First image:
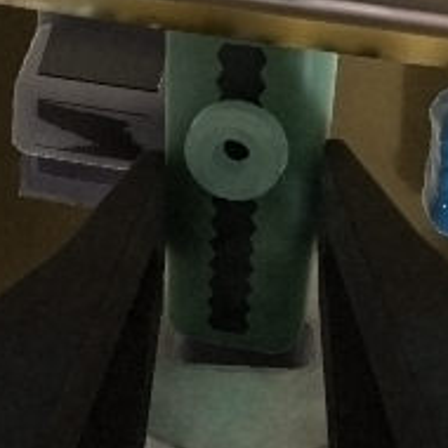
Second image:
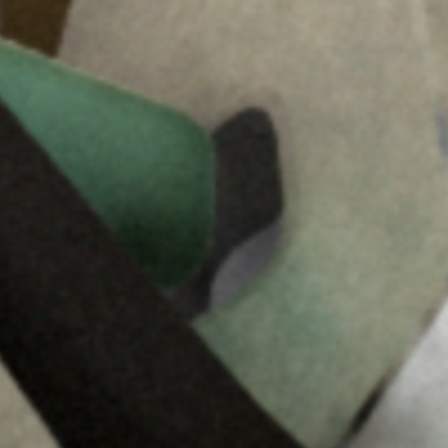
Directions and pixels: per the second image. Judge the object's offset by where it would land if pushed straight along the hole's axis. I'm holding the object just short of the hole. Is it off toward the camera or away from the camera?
It's off away from the camera.
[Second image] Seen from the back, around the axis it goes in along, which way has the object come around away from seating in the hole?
Clockwise
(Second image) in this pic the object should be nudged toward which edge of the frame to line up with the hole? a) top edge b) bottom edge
a
